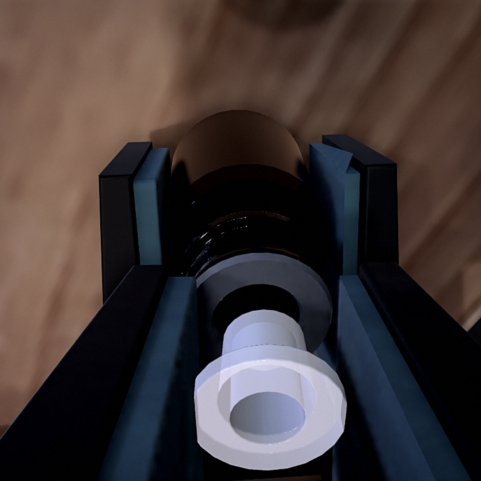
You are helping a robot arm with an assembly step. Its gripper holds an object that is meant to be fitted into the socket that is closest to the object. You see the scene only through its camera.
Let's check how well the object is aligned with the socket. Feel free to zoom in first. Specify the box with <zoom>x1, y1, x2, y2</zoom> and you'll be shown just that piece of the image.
<zoom>190, 270, 400, 480</zoom>
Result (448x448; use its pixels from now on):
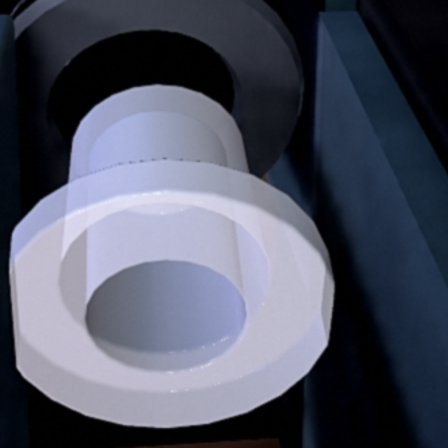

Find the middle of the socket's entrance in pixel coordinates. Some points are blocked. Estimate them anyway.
(144, 110)

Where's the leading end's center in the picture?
(157, 151)

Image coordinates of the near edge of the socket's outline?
(134, 34)

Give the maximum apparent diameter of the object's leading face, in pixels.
174

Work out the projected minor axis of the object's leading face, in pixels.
132

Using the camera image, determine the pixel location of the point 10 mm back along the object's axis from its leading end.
(164, 282)

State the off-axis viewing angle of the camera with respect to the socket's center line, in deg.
39

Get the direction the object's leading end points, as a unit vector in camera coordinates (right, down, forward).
[0.00, -0.52, 0.85]

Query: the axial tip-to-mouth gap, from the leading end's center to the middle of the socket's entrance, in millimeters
1.7

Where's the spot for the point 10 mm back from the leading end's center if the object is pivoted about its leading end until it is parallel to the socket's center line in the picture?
(175, 280)

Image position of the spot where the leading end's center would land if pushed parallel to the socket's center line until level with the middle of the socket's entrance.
(154, 132)

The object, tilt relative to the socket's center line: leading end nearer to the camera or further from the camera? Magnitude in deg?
0°

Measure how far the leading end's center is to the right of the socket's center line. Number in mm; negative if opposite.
0.4

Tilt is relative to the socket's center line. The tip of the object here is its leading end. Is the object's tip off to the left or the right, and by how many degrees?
The right, 3°

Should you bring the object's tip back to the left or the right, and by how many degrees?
The left, 3°

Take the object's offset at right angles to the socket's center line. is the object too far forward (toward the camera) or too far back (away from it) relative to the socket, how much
too far back, 1.8 mm

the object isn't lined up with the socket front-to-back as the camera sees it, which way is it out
back, away from the camera

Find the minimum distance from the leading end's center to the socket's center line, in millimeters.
1.8
